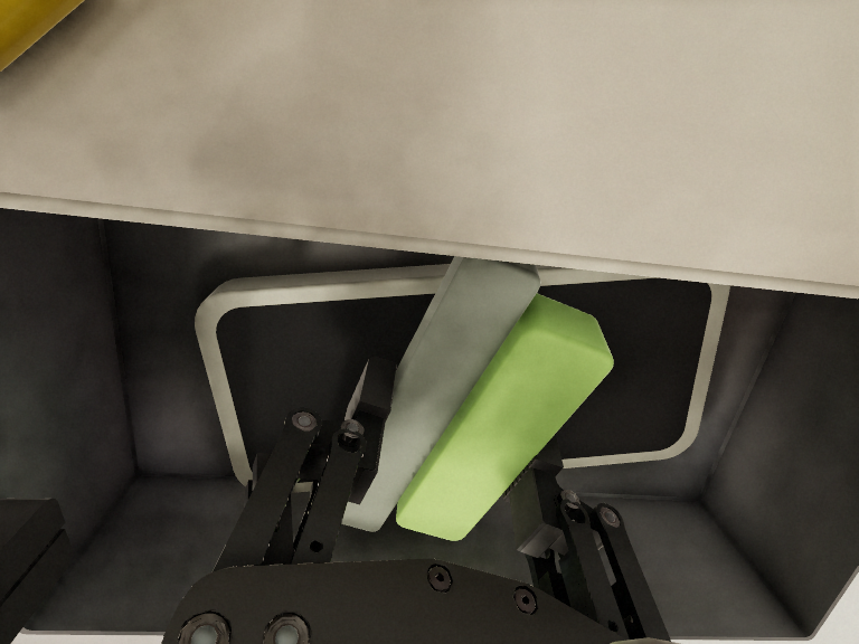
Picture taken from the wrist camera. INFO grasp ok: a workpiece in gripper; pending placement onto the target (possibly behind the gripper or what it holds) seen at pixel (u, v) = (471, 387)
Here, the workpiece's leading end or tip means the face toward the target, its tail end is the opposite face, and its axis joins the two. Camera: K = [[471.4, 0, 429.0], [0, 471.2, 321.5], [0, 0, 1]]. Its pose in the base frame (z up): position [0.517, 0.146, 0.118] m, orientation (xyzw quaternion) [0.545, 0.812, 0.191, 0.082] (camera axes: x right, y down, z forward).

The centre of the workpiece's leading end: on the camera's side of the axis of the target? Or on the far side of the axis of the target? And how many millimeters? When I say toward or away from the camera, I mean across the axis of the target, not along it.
7.3 mm to the camera's side
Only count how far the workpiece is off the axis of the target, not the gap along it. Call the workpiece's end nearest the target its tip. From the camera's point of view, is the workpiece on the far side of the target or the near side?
The near side
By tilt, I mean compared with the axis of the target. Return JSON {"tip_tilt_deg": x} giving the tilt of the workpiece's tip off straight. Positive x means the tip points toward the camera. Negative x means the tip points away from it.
{"tip_tilt_deg": 10.0}
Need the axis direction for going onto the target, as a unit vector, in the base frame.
[0.00, 0.00, -1.00]
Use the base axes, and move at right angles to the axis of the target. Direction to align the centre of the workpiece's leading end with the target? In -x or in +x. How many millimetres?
1.4 mm +x
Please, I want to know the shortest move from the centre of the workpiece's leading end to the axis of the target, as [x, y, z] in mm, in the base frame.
[1.4, 10.4, 0.0]
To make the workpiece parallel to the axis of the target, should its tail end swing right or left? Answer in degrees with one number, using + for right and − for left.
9.3
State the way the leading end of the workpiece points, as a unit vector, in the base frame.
[-0.23, 0.03, -0.97]
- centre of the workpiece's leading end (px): x=451, y=411
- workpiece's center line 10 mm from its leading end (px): x=451, y=439
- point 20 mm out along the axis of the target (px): x=482, y=424
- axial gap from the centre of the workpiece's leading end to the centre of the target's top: 20.8 mm
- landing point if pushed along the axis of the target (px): x=443, y=373
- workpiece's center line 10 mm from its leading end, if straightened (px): x=456, y=433
